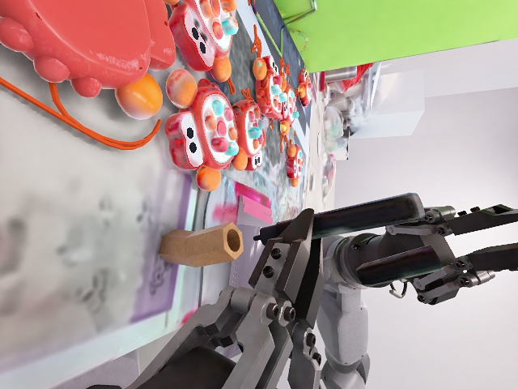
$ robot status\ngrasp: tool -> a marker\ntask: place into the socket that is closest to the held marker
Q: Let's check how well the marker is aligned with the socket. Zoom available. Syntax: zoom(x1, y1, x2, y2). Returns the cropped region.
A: zoom(160, 150, 340, 330)
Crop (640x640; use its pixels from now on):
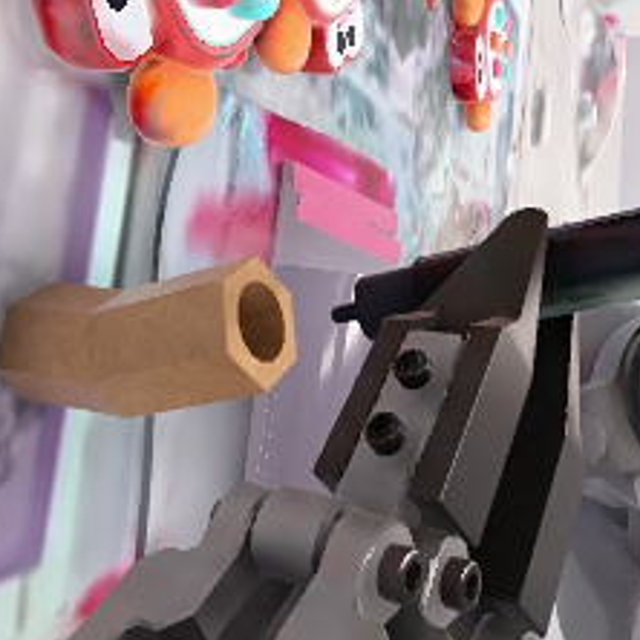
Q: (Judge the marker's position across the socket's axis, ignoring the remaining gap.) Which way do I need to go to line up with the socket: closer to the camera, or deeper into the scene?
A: Deeper into the scene.
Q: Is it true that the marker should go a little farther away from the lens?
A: Yes
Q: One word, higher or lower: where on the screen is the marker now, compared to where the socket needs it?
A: lower
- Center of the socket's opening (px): (262, 321)
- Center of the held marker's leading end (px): (331, 316)
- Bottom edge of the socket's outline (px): (270, 363)
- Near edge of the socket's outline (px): (238, 326)
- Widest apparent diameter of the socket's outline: 83 px
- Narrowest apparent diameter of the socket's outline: 45 px
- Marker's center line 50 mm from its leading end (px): (579, 266)
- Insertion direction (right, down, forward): [-0.87, 0.27, 0.41]
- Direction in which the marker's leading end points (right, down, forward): [-0.87, 0.26, 0.41]
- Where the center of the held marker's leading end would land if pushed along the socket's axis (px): (236, 337)
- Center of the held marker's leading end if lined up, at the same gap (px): (352, 300)
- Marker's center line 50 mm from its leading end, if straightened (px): (577, 261)
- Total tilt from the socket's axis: 1 degree
